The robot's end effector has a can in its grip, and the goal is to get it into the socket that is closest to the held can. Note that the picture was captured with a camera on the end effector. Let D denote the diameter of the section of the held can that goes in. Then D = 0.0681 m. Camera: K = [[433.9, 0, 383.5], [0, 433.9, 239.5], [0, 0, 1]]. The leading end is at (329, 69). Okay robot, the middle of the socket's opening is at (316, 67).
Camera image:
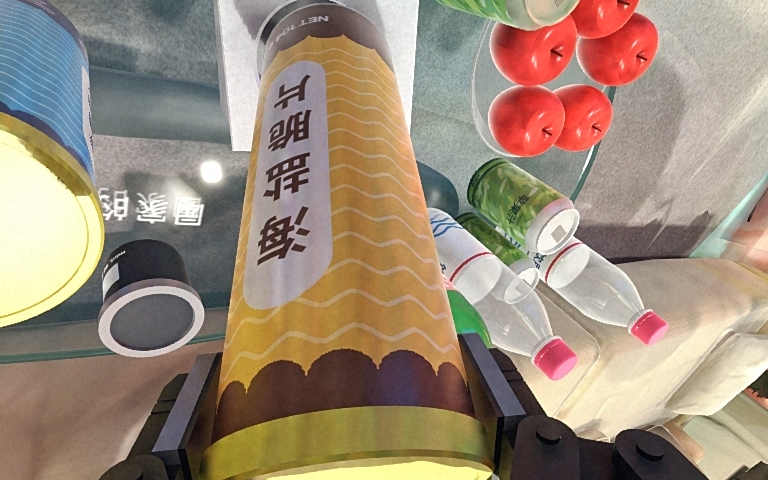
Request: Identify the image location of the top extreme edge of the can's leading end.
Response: (325, 1)

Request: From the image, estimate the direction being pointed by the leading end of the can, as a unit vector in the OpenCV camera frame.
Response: [-0.11, -0.77, 0.63]

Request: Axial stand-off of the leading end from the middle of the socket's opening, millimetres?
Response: Unclear from nearly end-on: roughly 0 to 27 mm. A look from the side would help.

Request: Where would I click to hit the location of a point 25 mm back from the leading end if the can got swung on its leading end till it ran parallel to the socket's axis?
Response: (328, 72)

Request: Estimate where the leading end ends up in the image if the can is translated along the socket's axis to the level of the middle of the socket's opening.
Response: (329, 67)

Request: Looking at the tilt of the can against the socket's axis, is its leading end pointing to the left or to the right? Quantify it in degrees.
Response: 0°

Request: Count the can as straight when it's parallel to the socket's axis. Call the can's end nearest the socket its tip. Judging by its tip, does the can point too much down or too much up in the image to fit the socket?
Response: up
